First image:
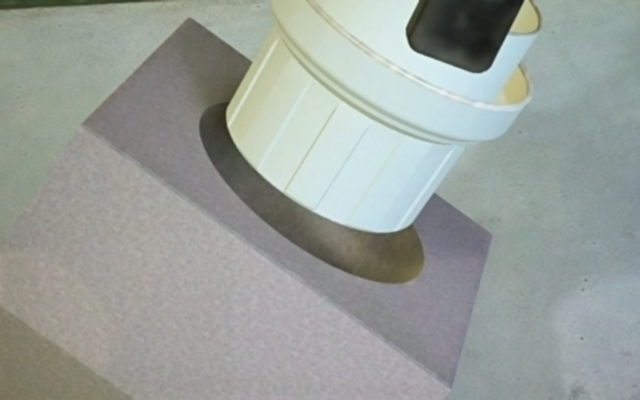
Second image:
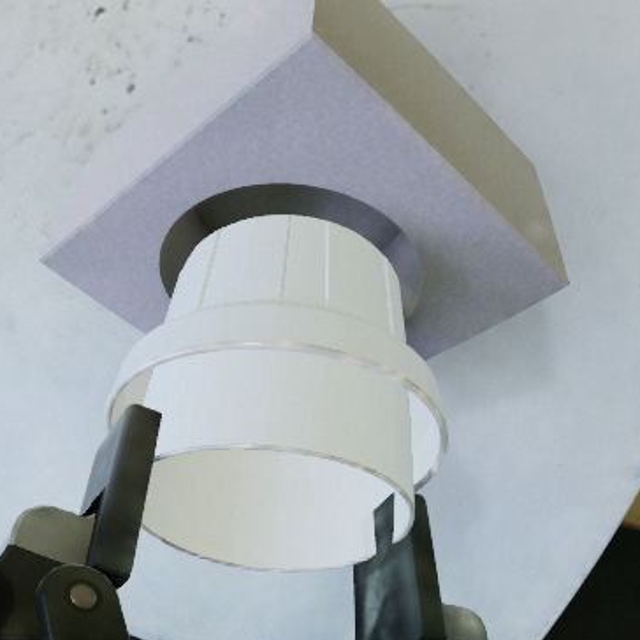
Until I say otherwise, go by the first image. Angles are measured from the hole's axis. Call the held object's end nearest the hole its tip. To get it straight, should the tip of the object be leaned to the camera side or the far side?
Lean it 2° to the camera side.
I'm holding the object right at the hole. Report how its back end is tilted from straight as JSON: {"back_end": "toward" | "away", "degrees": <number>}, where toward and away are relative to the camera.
{"back_end": "toward", "degrees": 2}
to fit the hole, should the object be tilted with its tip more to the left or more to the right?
left
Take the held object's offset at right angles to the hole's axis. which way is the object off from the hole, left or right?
left
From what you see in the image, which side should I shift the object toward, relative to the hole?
The right
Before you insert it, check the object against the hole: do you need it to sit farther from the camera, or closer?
Farther
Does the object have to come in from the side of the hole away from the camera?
No
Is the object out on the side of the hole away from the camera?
No
